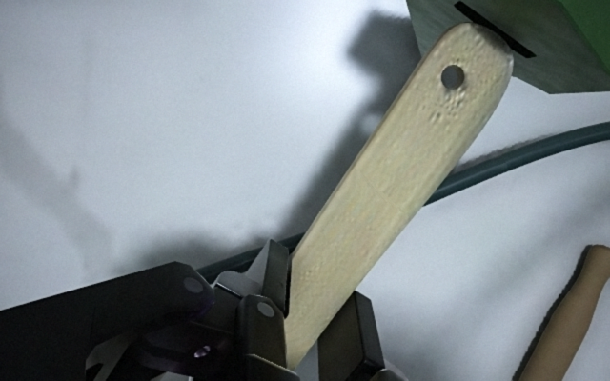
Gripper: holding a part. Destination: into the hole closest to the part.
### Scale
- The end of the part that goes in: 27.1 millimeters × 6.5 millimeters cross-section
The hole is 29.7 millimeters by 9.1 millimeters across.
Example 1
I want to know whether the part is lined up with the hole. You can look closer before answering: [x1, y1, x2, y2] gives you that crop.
[250, 0, 610, 360]
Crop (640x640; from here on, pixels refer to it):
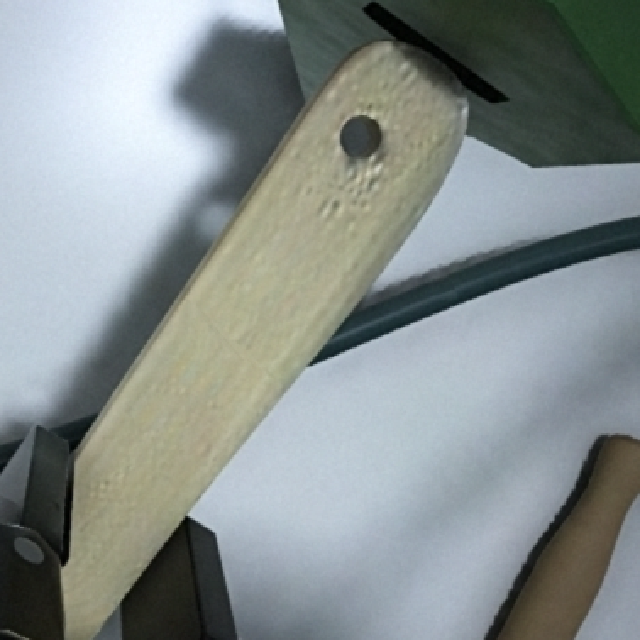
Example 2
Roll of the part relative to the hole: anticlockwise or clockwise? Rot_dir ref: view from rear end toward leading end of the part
Clockwise
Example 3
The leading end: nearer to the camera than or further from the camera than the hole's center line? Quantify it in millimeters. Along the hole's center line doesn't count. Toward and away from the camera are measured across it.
Nearer, 4.4 mm
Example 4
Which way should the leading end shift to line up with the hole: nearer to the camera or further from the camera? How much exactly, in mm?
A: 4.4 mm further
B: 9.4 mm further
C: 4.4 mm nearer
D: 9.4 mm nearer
A
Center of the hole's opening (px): (433, 54)
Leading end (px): (432, 59)
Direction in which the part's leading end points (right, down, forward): [0.55, -0.82, -0.13]
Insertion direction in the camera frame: [0.55, -0.82, -0.14]
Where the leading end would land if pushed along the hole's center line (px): (439, 48)
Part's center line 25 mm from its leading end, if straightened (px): (345, 182)
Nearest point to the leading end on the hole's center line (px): (426, 65)
